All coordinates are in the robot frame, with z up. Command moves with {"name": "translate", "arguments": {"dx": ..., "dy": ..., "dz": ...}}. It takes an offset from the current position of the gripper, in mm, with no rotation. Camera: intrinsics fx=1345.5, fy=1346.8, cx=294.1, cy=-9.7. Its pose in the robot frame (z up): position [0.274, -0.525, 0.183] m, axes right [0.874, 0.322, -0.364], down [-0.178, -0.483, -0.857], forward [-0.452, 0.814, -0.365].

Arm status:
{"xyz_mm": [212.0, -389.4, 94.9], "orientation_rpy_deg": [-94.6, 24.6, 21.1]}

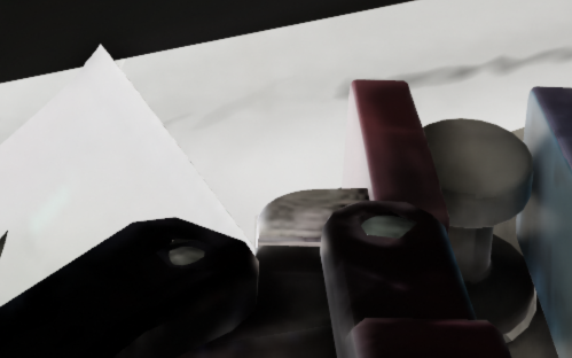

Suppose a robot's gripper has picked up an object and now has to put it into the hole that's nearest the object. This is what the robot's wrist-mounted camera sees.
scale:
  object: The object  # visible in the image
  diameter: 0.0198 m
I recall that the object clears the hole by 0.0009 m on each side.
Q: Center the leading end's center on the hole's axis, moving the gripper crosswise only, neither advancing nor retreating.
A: {"name": "translate", "arguments": {"dx": -0.5, "dy": 1.6, "dz": 0.2}}
